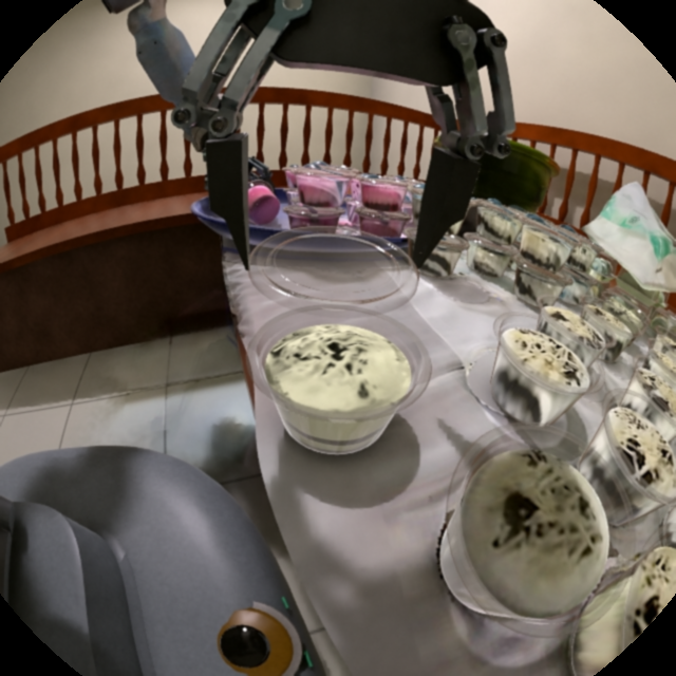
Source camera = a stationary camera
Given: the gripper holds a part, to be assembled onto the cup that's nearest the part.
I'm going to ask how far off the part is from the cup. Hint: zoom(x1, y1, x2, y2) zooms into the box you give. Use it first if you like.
zoom(200, 180, 550, 530)
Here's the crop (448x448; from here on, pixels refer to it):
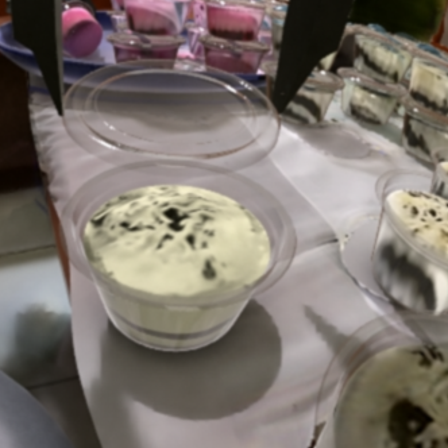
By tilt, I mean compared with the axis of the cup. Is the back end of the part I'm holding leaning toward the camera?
Yes.
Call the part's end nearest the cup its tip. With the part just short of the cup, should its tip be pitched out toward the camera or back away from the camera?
Out toward the camera
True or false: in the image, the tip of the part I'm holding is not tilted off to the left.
False
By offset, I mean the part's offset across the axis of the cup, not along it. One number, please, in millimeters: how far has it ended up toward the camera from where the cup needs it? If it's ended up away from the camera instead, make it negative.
-31 mm
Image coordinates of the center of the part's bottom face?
[171, 108]
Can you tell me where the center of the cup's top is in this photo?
[179, 215]
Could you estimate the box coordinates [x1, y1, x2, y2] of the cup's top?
[58, 158, 297, 307]
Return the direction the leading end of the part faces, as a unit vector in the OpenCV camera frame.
[-0.10, 0.73, 0.68]
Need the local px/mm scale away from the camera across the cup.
1.8
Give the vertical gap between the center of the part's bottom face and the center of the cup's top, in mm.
26 mm
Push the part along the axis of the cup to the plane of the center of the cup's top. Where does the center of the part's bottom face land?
[168, 168]
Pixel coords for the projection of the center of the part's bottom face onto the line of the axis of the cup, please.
[185, 145]
